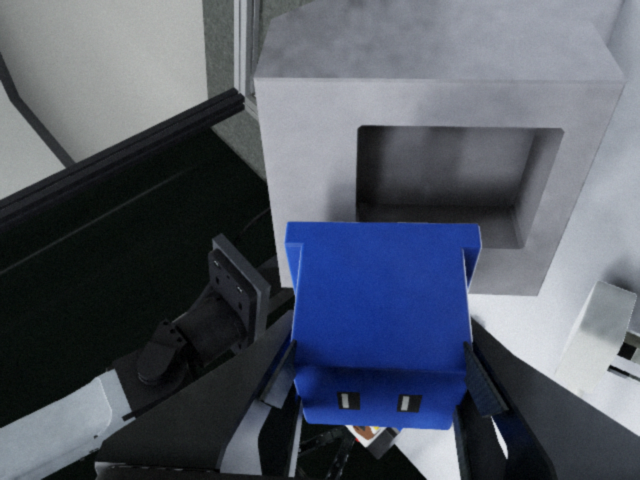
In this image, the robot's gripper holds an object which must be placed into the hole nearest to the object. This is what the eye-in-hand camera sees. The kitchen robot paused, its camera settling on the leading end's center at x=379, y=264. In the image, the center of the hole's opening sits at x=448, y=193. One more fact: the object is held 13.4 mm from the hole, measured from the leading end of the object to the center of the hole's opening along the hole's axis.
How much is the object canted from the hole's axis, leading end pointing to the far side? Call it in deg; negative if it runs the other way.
-8

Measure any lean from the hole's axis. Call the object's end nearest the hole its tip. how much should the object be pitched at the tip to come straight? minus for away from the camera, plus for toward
-8°

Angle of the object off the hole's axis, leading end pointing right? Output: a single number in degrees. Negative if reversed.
1

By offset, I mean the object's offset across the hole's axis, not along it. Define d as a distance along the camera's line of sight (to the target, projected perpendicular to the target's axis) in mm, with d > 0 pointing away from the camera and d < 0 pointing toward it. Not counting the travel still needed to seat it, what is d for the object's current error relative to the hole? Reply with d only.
15.8

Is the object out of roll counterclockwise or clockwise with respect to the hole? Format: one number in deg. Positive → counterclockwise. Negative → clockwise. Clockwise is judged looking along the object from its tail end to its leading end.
2

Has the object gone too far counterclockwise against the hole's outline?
Yes
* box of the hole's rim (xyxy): [354, 125, 566, 249]
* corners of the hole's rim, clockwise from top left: x=357, y=125, x=566, y=128, x=523, y=249, x=354, y=244
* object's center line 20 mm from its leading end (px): x=379, y=321
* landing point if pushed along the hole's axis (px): x=379, y=234
